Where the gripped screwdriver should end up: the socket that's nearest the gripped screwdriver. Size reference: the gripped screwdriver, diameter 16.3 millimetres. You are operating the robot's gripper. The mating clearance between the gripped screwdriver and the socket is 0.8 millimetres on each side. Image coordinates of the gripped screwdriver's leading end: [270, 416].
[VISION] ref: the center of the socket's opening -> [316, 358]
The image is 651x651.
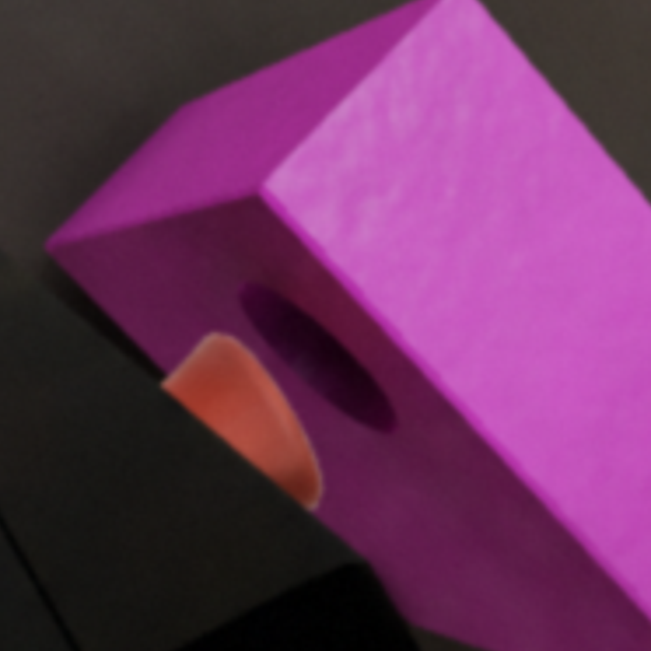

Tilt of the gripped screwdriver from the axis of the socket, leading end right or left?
Right

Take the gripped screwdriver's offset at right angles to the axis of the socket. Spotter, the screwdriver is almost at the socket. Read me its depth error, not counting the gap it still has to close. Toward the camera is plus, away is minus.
+3.4 mm

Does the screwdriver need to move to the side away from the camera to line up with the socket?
Yes

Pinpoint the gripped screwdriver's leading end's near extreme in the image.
[287, 399]

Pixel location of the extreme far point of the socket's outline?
[299, 377]

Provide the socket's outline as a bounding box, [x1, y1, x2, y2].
[236, 281, 397, 433]

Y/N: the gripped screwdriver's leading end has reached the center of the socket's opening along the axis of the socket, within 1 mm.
No

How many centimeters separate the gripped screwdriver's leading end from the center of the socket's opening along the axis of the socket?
0.71 cm

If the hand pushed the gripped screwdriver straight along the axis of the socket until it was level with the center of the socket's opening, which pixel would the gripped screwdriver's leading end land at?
[327, 354]

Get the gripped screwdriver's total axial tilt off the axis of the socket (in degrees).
15.6 degrees
